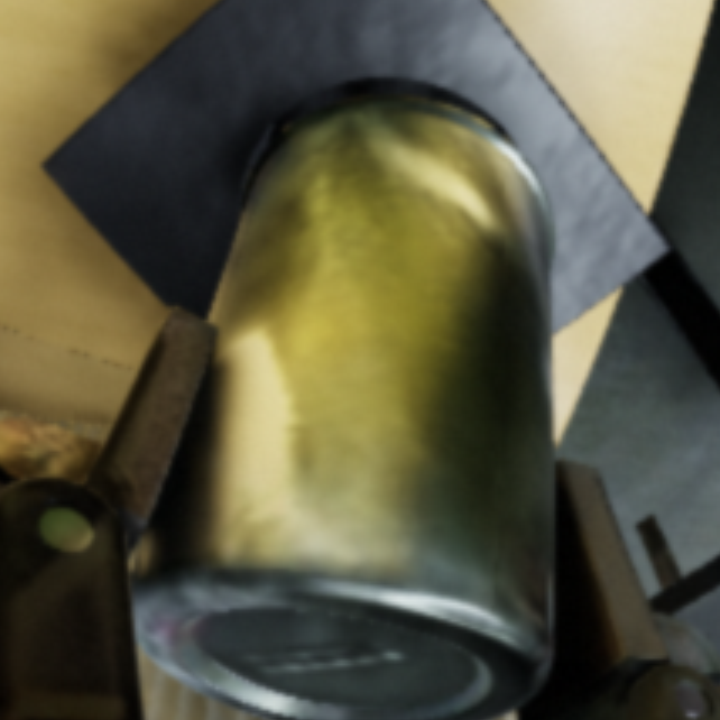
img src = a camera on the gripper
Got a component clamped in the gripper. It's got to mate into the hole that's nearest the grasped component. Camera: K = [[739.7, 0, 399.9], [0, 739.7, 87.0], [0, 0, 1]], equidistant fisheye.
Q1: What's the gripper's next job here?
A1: Swing the component's tail end 4.5° to the right and 10.2° nearer to the camera, pivoting on its leading end. Shift the component 1.5 mm to the left. Then push it straight in.
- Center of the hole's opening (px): (389, 226)
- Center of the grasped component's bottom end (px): (396, 240)
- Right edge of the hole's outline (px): (541, 226)
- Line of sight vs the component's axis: 34.3°
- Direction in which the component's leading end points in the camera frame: [0.07, -0.38, 0.92]
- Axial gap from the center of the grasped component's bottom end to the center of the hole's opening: 8.0 mm
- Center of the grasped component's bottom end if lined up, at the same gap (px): (389, 241)
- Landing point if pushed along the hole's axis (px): (396, 225)
